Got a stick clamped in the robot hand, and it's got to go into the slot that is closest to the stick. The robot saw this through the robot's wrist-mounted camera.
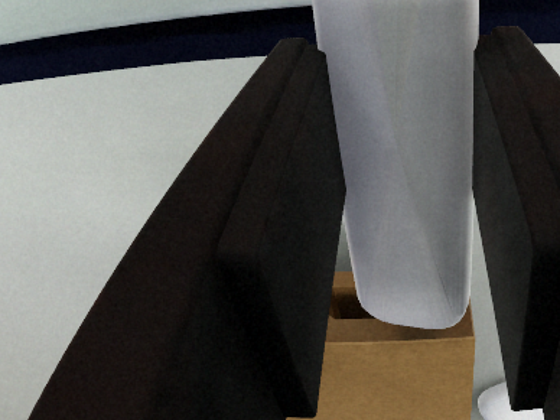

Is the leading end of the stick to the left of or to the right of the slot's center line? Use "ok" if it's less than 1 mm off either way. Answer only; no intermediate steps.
Right
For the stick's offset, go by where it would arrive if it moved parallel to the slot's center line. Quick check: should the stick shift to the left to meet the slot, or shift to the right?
It should shift to the left.
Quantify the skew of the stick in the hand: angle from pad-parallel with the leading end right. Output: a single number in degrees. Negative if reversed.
-1
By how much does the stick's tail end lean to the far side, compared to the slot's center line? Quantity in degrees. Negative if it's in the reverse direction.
-1
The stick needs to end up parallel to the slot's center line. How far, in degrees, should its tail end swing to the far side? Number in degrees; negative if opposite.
1
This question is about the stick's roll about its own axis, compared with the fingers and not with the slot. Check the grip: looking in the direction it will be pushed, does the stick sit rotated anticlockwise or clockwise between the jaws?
It sits rotated clockwise between the jaws.
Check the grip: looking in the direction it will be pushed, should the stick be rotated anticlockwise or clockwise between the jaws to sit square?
It should be rotated anticlockwise between the jaws.
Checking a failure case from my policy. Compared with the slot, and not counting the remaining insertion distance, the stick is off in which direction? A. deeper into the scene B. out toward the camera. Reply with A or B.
B
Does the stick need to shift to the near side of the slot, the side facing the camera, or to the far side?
far
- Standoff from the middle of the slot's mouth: 7 mm
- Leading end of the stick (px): (414, 317)
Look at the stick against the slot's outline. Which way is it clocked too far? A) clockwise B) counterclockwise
A
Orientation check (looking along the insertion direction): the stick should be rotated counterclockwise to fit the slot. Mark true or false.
True
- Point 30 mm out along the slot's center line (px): (363, 193)
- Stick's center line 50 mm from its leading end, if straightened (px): (396, 80)
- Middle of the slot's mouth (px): (378, 301)
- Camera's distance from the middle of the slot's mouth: 11.5 cm
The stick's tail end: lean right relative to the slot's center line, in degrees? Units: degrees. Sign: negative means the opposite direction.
0
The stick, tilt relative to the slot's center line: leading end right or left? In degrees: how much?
0 deg
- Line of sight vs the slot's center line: 40 deg
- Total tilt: 1 deg
